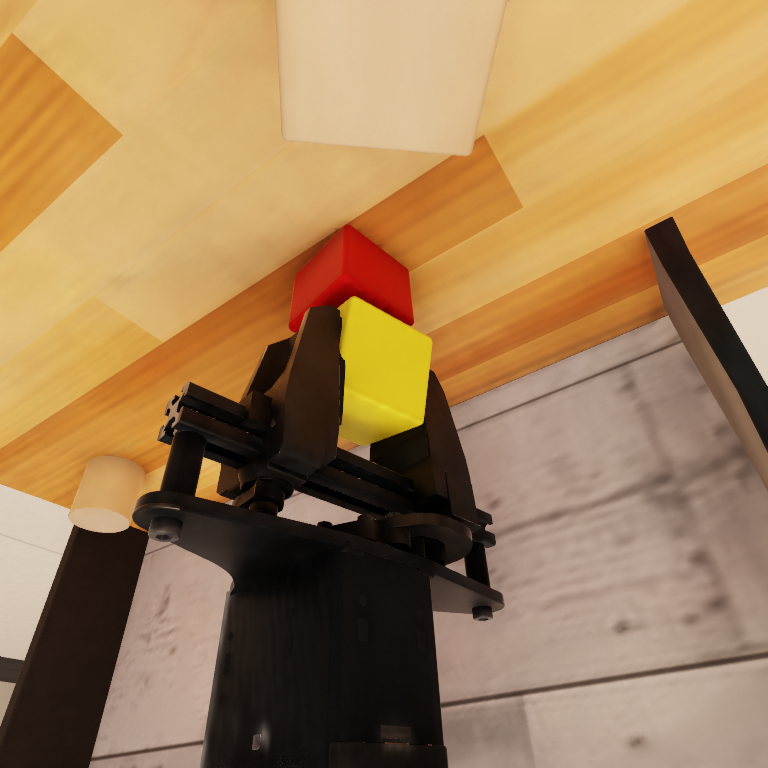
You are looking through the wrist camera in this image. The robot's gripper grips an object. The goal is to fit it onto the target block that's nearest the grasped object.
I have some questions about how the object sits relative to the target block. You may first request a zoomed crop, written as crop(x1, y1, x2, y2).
crop(260, 190, 540, 470)
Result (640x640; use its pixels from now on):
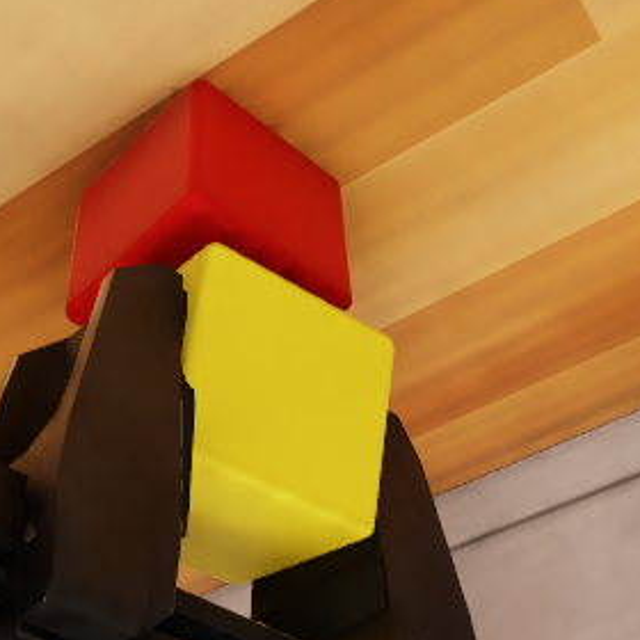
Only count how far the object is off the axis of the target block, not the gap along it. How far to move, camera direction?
2.6 mm away from the camera.
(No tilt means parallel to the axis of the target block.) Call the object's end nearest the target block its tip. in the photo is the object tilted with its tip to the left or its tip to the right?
right
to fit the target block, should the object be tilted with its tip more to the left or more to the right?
left
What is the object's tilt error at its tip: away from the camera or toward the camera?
The tip is off by 13° toward the camera.
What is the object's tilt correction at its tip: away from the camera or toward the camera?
The tip needs 13° away from the camera.
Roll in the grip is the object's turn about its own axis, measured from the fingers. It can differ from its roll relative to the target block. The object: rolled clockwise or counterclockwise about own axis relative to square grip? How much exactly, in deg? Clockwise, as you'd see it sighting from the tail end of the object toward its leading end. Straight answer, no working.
6° counterclockwise
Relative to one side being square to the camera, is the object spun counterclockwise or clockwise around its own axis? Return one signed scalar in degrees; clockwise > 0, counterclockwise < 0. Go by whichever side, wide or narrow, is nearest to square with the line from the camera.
30
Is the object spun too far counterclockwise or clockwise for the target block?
Counterclockwise
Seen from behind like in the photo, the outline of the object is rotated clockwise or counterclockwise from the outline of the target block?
counterclockwise
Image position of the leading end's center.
(244, 331)
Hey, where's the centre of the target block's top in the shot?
(208, 314)
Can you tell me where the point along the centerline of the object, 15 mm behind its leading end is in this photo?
(227, 428)
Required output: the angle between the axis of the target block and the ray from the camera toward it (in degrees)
44
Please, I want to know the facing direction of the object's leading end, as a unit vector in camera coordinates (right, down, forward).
[0.13, -0.88, 0.46]
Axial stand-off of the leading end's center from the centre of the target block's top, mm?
6.1 mm
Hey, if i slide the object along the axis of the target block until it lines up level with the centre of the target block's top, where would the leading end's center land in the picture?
(243, 301)
